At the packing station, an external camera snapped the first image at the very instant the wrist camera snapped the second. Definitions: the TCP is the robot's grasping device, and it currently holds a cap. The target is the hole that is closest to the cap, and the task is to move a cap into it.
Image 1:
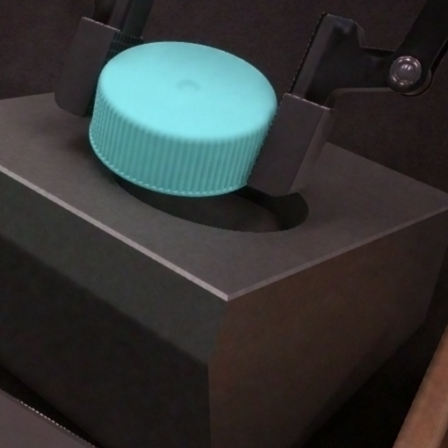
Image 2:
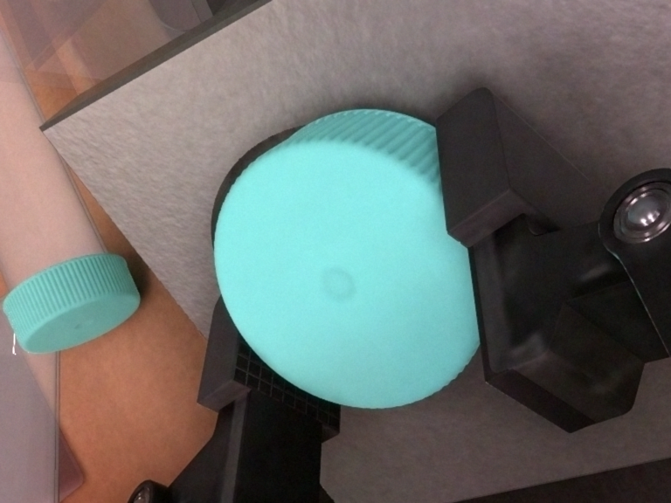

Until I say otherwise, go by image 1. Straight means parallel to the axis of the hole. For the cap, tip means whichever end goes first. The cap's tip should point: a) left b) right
a
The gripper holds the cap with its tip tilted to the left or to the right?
The tip is tilted to the right.
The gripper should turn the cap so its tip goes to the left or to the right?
So the tip goes to the left.
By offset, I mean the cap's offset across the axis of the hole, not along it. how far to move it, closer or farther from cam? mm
closer, 1.4 mm
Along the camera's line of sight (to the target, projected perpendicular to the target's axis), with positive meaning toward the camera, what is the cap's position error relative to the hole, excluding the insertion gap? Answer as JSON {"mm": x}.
{"mm": -1.4}
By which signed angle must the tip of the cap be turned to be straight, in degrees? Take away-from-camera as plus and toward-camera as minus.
-16.3°
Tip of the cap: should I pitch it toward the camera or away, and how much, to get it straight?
Toward, 16.3°
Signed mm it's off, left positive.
8.1 mm
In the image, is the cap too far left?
Yes
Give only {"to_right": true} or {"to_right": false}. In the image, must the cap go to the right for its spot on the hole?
{"to_right": true}
